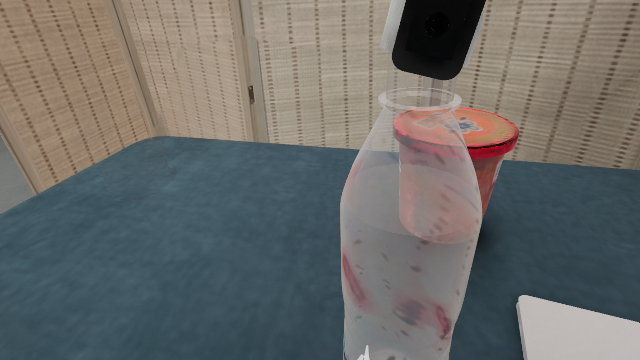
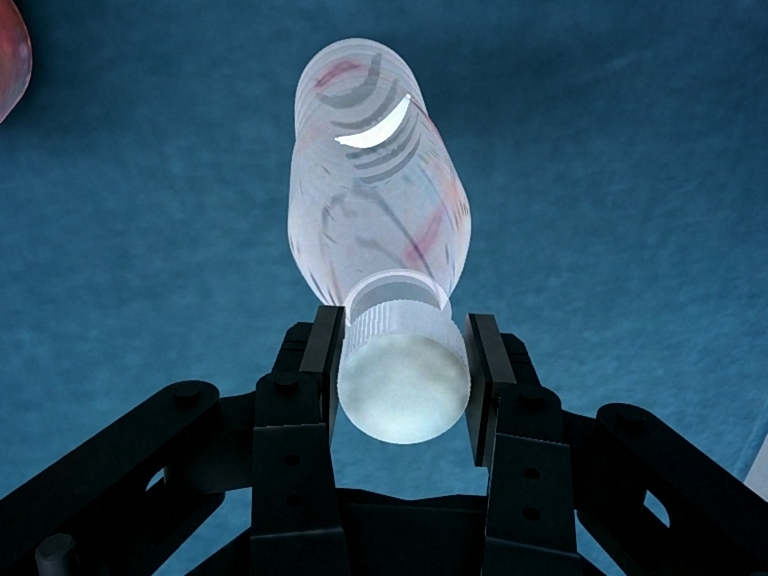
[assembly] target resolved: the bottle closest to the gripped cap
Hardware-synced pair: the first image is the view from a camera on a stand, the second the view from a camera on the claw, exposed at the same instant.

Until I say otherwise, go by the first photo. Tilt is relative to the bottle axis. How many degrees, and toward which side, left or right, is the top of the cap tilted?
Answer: 11 degrees, right

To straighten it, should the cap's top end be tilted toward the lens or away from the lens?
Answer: Toward the lens, 7 degrees.

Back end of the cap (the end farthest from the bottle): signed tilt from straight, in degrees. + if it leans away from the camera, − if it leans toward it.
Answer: 7°
